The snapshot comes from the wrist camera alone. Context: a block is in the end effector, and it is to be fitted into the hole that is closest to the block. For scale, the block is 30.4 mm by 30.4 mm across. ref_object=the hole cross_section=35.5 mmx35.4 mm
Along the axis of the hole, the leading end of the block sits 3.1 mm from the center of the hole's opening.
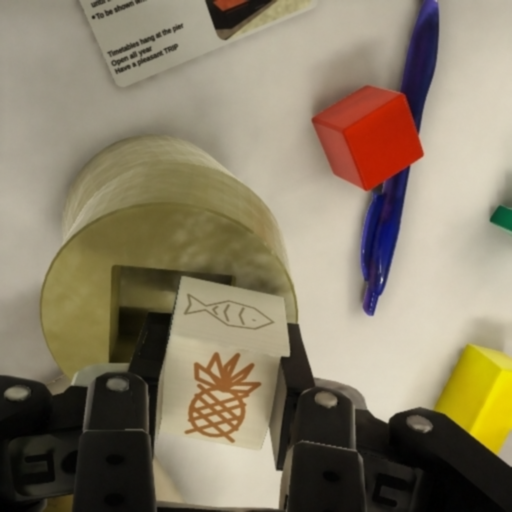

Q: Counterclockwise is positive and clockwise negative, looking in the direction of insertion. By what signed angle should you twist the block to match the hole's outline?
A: +7°

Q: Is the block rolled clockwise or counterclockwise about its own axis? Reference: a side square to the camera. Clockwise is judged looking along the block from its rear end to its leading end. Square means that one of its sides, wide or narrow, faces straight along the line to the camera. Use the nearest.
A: clockwise

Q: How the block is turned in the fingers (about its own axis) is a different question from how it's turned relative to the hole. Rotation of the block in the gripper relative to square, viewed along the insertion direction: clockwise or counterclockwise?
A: Clockwise

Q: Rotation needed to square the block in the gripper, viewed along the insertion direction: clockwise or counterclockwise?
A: Counterclockwise

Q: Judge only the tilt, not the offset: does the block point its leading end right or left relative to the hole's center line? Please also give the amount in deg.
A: right, 1 deg

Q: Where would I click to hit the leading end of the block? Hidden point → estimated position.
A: [221, 329]

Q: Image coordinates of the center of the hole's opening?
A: [170, 323]

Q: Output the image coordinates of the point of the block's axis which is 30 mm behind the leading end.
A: [217, 394]

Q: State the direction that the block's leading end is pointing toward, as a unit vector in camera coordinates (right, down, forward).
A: [-0.02, -0.43, 0.90]

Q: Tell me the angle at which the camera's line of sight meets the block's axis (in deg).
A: 32 deg

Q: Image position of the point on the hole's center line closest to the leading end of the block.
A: [169, 328]

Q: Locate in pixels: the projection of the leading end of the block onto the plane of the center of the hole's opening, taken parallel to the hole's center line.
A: [221, 324]

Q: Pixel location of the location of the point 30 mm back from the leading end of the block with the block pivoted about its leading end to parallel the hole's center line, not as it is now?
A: [220, 394]
